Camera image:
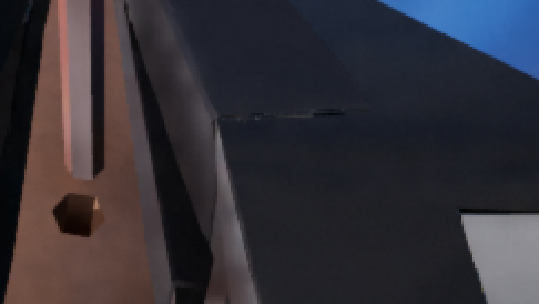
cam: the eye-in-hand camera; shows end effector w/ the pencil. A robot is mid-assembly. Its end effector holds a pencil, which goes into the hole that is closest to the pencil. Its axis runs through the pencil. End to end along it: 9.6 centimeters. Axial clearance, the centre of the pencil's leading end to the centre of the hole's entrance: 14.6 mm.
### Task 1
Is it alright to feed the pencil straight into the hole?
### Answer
Not yet. Tilt the pencil's back end 5 degrees to the right and 6 degrees toward the viewer, pivoting on its leading end. Then push it straight in.
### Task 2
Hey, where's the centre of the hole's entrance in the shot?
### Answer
[78, 214]
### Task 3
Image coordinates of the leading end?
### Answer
[84, 167]
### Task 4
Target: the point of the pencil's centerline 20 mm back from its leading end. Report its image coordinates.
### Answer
[83, 81]
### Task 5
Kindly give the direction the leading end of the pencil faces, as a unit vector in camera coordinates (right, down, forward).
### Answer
[0.02, 0.74, 0.67]
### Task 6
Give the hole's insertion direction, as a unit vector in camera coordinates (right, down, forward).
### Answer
[-0.06, 0.66, 0.75]
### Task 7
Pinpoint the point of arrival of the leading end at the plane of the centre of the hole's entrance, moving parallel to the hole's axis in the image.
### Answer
[79, 214]
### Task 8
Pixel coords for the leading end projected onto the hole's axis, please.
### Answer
[84, 168]
